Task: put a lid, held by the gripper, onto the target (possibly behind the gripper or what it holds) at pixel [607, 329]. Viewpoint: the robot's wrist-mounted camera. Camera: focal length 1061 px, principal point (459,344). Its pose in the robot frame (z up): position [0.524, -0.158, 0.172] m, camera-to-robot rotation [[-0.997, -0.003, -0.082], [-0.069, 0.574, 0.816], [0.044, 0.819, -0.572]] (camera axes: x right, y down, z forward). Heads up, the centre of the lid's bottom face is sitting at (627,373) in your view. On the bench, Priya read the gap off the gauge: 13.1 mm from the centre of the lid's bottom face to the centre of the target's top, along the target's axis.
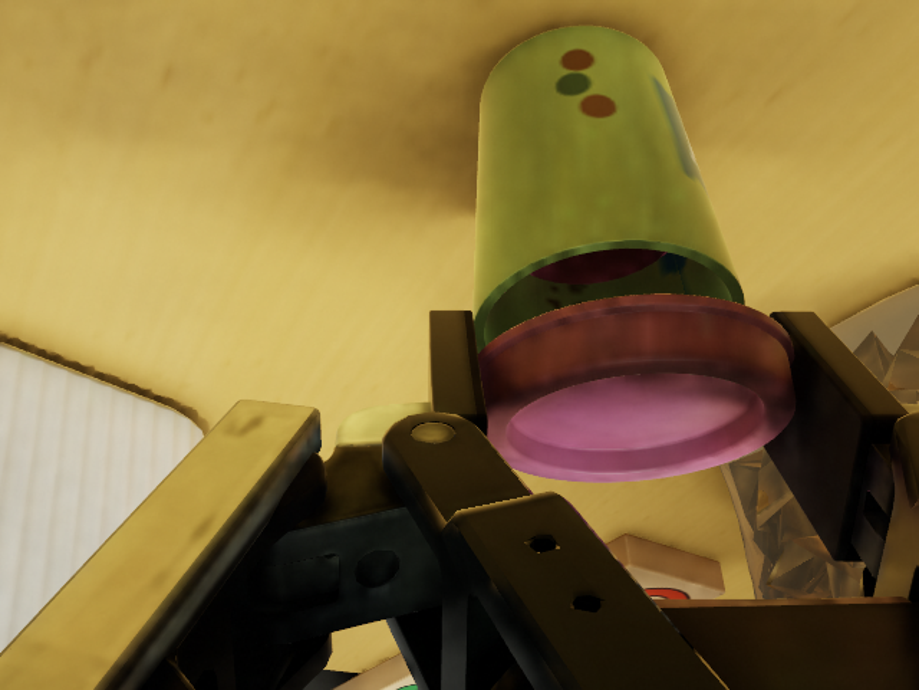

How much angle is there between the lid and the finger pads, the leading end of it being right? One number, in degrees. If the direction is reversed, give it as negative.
-1

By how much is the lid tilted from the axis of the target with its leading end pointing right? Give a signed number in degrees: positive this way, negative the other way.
2

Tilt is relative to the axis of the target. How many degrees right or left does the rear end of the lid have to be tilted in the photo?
2° right.

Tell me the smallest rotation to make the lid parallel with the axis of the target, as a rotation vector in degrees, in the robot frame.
[8, 0, 0]

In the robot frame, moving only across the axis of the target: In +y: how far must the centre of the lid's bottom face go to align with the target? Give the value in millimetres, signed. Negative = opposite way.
6.8

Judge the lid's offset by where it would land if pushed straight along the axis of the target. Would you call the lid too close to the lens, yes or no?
Yes

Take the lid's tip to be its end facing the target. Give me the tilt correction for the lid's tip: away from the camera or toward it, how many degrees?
Away from the camera, 8°

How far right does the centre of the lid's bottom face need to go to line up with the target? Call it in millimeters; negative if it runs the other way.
-2.0

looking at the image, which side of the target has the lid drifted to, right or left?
right

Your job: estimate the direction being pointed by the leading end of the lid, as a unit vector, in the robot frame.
[0.00, -0.14, -0.99]

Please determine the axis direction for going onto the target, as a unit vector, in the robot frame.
[0.00, 0.00, -1.00]

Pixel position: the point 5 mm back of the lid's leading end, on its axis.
(630,403)

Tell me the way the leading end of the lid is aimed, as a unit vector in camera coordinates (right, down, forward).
[-0.03, -0.89, 0.46]
